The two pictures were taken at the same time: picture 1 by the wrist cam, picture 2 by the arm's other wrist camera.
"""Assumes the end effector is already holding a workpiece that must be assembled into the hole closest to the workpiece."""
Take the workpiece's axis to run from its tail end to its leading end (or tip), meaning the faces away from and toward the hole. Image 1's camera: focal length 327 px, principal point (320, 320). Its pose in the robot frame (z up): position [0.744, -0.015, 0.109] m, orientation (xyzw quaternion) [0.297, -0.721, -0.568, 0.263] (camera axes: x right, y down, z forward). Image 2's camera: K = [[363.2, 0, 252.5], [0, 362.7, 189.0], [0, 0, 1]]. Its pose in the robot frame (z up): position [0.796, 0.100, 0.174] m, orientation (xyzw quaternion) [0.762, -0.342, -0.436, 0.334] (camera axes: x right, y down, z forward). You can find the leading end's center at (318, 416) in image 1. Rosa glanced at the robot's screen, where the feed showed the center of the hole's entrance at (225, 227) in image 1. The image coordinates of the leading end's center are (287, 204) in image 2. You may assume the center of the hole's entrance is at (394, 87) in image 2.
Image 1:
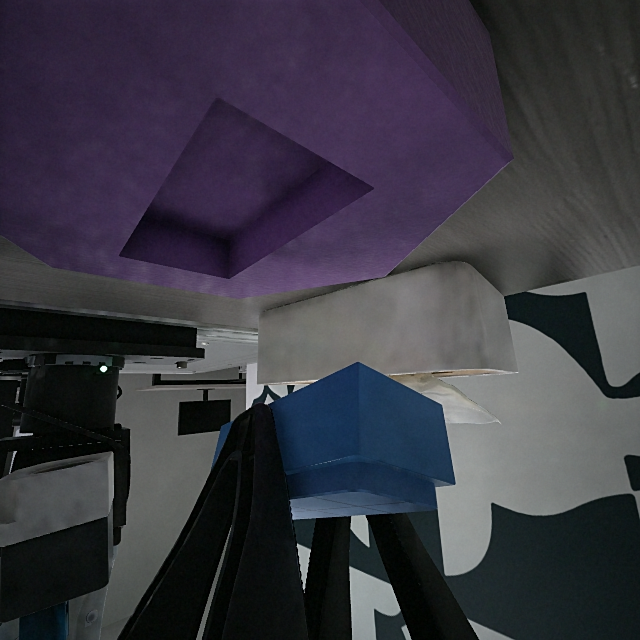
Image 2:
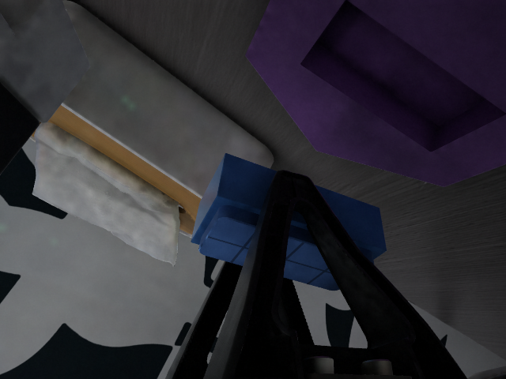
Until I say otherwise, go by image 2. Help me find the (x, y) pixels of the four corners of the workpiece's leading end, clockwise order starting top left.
(225, 152), (380, 207), (334, 245), (199, 202)
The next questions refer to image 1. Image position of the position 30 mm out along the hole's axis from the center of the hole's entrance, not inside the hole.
(222, 350)
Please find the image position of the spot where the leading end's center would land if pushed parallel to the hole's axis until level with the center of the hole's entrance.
(312, 268)
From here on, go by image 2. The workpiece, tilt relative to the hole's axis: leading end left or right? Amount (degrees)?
left, 19.7°
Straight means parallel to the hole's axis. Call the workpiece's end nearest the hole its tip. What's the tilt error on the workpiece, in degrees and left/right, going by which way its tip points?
19.7° left
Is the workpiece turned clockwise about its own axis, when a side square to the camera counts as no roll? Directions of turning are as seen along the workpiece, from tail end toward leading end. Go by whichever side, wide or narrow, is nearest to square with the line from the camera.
yes
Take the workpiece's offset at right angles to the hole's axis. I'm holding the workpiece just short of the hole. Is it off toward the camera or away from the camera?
It's off away from the camera.
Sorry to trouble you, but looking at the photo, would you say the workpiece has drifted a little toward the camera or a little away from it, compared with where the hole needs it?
away
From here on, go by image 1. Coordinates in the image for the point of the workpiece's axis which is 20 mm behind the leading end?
(313, 490)
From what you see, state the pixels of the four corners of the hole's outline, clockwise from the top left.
(216, 96), (375, 188), (229, 279), (118, 256)
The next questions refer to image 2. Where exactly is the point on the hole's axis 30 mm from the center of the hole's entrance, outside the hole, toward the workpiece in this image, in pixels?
(369, 149)
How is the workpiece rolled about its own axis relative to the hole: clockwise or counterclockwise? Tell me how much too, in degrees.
counterclockwise, 0.5°
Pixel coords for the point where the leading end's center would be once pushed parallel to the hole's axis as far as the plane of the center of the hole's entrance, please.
(329, 118)
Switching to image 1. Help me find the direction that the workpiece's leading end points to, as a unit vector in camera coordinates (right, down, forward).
[0.06, -0.80, 0.60]
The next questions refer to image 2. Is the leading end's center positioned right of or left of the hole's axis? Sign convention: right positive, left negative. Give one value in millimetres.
-18.5
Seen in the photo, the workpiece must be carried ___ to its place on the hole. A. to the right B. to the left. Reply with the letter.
A
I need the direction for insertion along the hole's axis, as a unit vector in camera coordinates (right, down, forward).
[0.44, -0.81, 0.40]
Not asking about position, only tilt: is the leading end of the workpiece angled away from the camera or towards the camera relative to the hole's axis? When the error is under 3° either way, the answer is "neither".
away
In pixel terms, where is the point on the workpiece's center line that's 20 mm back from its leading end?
(286, 248)
